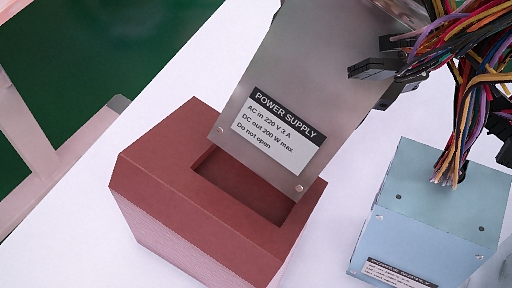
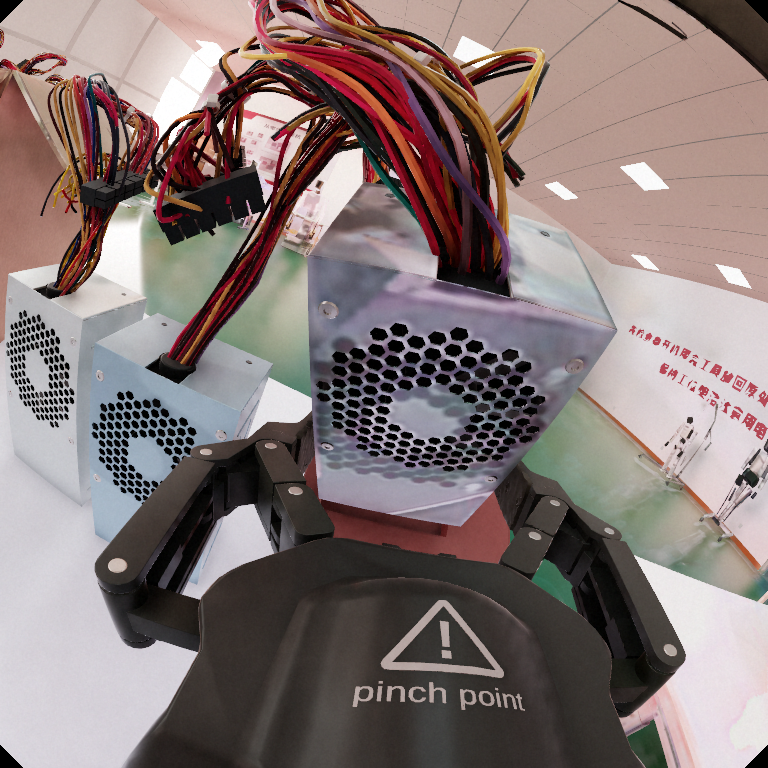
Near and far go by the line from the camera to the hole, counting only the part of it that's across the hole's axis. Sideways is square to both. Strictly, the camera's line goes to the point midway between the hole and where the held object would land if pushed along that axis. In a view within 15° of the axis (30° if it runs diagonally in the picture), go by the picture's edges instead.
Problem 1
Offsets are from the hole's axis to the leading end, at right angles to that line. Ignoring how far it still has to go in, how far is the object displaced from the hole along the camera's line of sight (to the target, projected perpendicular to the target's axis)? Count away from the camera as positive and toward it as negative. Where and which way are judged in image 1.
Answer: +4.3 mm
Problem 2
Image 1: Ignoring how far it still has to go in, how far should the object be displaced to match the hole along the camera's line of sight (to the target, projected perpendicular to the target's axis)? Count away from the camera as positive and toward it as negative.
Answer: -4.3 mm
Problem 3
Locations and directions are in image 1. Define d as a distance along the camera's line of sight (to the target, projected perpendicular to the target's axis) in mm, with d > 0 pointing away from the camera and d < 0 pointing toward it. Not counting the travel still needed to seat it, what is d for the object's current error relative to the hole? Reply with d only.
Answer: 4.3
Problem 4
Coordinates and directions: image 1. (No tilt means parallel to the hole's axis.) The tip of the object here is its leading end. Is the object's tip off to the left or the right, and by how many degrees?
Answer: The left, 4°
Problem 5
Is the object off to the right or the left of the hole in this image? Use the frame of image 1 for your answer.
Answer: The right
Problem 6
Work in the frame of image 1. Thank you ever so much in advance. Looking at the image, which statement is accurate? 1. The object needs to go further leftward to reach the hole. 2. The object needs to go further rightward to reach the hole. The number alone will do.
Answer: 1
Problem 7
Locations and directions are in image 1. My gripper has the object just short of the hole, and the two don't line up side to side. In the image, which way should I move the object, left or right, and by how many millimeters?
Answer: Left, 1.0 mm
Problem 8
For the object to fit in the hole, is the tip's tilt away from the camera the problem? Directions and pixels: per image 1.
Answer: No
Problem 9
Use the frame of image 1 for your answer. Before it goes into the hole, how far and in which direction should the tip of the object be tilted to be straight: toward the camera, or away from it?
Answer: 3° away from the camera
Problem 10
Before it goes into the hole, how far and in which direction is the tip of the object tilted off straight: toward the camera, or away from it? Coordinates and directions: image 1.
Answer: 3° toward the camera
